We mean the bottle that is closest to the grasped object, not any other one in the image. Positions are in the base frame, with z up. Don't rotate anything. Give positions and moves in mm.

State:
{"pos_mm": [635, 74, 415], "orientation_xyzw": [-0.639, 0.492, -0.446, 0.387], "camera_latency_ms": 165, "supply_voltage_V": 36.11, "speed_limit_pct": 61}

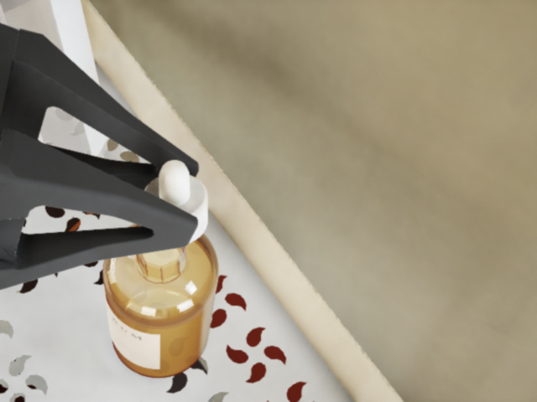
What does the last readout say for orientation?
[-0.639, 0.492, -0.446, 0.387]
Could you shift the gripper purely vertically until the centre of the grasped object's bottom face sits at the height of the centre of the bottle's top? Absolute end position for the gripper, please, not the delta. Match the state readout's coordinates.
[635, 74, 393]
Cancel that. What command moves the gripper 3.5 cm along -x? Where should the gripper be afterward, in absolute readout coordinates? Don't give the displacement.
[600, 74, 415]
